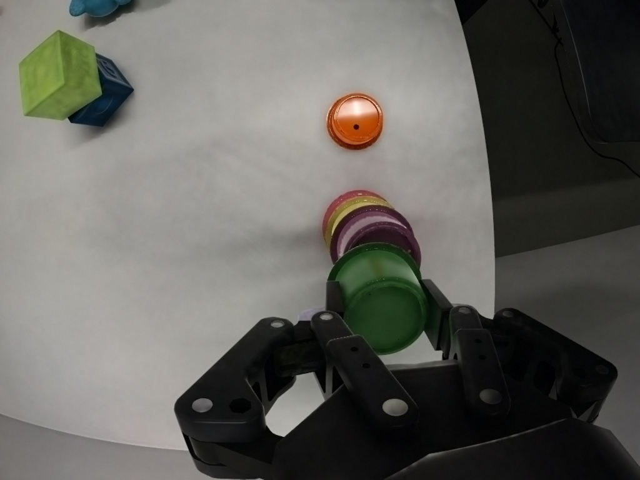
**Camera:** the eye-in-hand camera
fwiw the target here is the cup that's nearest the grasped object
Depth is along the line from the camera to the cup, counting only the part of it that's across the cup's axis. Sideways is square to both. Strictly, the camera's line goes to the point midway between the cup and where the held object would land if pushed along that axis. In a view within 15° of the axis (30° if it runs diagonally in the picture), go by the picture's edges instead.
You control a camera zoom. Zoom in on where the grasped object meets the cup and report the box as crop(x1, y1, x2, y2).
crop(290, 160, 500, 370)
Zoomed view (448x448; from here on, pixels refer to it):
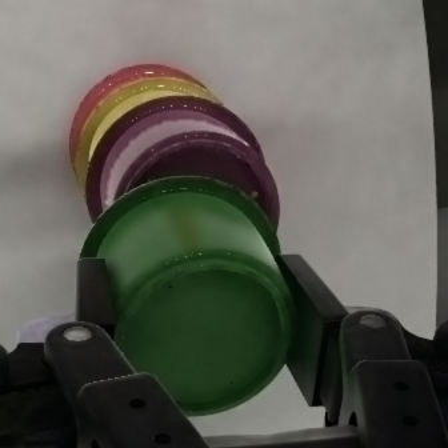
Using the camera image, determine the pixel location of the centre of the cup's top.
(199, 219)
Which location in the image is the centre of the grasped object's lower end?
(180, 273)
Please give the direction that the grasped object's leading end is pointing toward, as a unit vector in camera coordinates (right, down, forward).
[0.00, -0.29, 0.96]
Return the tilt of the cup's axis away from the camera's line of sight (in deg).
19 degrees
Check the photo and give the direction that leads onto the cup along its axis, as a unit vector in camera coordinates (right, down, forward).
[0.01, -0.21, 0.98]
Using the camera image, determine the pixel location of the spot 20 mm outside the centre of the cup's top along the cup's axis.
(213, 242)
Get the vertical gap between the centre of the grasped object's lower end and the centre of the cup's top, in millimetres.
5.7 mm
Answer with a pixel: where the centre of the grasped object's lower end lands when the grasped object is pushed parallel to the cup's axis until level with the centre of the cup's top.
(176, 265)
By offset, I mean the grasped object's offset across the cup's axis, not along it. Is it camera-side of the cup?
No.
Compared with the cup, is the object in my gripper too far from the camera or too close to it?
It's too far from the camera.
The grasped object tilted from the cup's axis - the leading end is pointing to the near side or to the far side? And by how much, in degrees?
Near side, 5 degrees
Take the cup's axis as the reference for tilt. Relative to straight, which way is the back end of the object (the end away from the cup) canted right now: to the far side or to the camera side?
Far side
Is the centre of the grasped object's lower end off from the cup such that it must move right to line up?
Yes
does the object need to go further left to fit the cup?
no
